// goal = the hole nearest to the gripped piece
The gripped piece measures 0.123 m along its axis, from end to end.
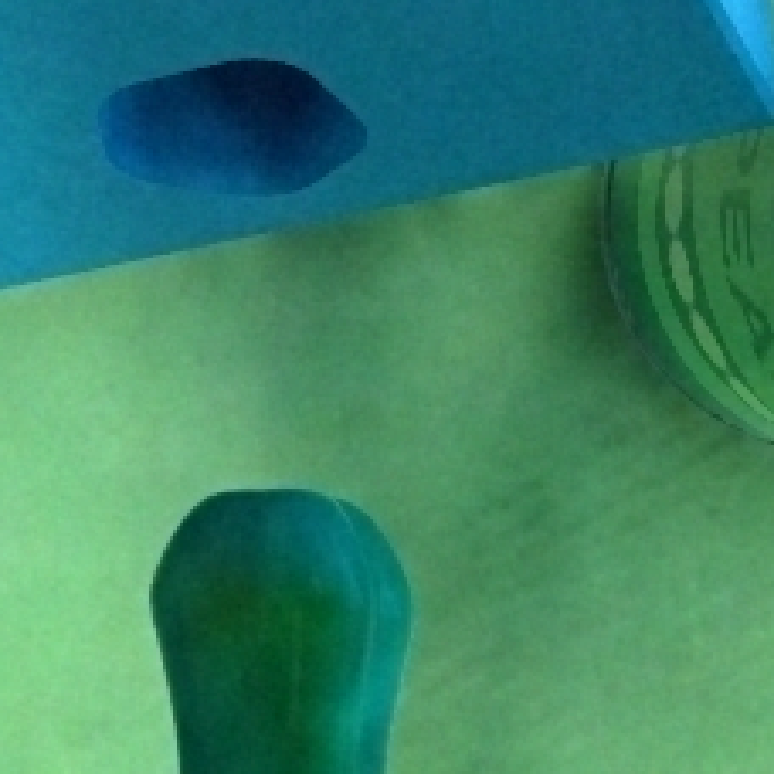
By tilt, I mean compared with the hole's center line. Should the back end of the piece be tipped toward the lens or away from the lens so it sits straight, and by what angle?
Toward the lens, 12°
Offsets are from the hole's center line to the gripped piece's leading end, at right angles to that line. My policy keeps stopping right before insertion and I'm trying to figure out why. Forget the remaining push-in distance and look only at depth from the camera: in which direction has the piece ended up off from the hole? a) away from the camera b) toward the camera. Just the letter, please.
a
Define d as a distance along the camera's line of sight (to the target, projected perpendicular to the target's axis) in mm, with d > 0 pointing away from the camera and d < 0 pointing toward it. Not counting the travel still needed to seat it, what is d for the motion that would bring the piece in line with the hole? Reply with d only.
-7
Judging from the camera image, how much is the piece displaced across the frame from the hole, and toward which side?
3 mm toward the right
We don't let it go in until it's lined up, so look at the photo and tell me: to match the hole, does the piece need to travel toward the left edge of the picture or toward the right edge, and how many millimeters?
Toward the left edge, 3 mm
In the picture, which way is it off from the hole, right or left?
right
